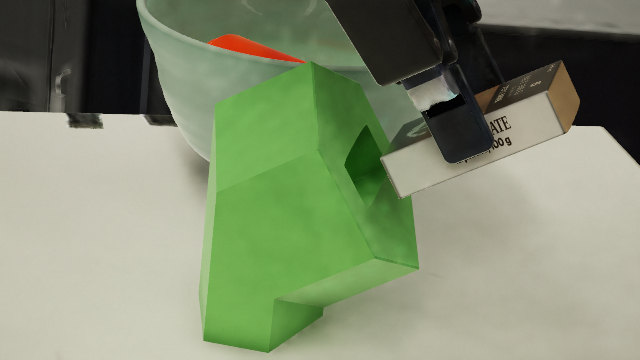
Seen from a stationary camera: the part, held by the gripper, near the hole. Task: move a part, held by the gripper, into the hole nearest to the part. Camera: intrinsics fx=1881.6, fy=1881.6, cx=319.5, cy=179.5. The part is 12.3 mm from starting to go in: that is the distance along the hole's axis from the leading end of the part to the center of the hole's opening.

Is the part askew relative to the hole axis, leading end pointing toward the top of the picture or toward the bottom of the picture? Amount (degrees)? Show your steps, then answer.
Leading end at [401, 162]
50 mm back along its center line: [510, 118]
If it were straight, that would be at [510, 116]
The difference has a component of 1.9 px toward the bottom of the picture
At about 2.47 px/mm, that's 1.9 / 2.47 = 0.8 mm
Its back end leans asin(0.8 / 50) = 1° that way, so its leading end points toward the top of the picture
Answer: 1 degree up
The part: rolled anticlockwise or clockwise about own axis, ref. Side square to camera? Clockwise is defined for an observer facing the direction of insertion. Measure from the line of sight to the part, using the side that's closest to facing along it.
anticlockwise
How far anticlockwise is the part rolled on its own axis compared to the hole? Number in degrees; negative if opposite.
-3
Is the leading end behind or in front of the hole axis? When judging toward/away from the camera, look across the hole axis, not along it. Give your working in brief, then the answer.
Leading end at [401, 162], hole at [367, 166]
Gap along the axis ≈ 12.3 mm
Pushed straight in, it lands at [375, 173]
Its miss has a component of 4.8 px away from the viewer
Scale that way ≈ 0.74 px/mm
Offset = 4.8 / 0.74 = 6.5 mm
Answer: behind
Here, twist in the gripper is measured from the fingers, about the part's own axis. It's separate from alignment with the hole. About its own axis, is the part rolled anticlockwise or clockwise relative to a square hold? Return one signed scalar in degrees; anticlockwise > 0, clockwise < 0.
-2
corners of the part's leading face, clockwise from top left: [402, 124], [422, 166], [400, 202], [378, 157]
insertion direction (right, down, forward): [-0.87, 0.37, 0.33]
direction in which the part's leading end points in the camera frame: [-0.87, 0.35, 0.34]
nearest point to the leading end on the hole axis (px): [393, 154]
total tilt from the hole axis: 1 degree
